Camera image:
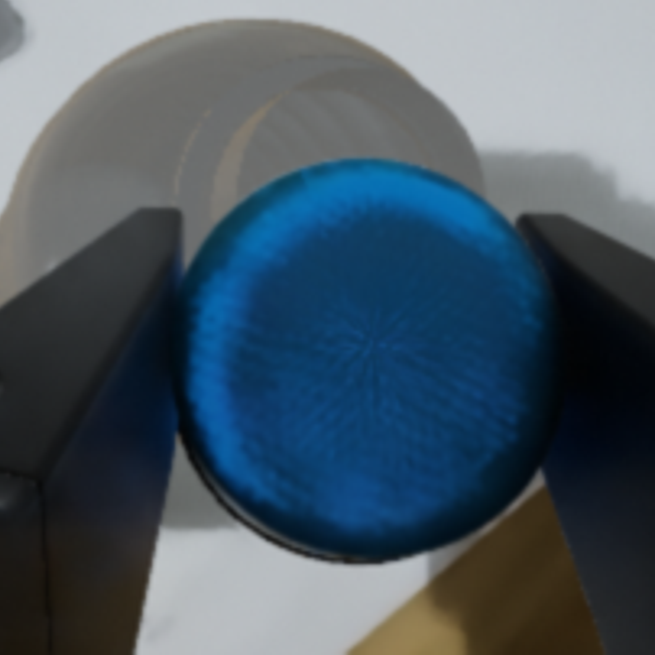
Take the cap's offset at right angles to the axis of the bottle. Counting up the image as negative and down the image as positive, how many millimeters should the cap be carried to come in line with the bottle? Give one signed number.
-16.4 mm
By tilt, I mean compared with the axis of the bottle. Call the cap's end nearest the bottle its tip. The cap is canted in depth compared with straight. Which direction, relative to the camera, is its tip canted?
Away from the camera
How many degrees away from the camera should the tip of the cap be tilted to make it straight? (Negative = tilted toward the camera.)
-15.2°
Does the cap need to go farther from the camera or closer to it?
Farther from the camera, by 3.3 mm.
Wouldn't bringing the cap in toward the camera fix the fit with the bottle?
No
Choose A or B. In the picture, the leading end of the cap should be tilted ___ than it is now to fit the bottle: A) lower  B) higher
B
